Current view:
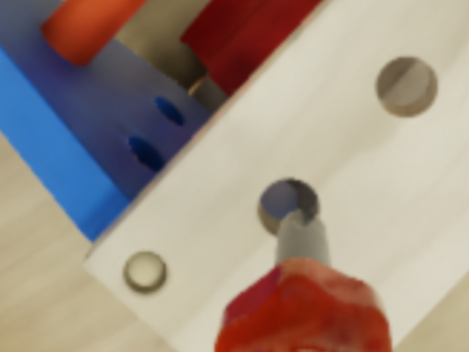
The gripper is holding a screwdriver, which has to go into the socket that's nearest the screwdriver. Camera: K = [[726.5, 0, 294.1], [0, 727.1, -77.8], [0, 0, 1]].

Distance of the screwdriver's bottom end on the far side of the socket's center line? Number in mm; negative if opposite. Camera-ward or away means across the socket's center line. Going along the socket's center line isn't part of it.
-5.9
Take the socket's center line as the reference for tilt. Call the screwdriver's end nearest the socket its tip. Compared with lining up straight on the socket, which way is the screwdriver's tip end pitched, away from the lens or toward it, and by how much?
Away from the lens, 7.2°
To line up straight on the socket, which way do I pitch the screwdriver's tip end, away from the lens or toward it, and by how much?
Toward the lens, 7.2°
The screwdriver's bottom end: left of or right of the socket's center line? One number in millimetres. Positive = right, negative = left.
2.7
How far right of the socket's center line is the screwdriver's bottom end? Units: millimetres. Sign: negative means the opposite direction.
2.7
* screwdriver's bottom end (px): [301, 218]
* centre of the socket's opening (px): [289, 209]
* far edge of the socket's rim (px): [291, 238]
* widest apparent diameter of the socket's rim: 62 px
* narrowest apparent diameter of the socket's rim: 59 px
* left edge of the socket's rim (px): [258, 211]
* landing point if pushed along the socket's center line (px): [298, 183]
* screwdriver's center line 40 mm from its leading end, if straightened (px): [311, 336]
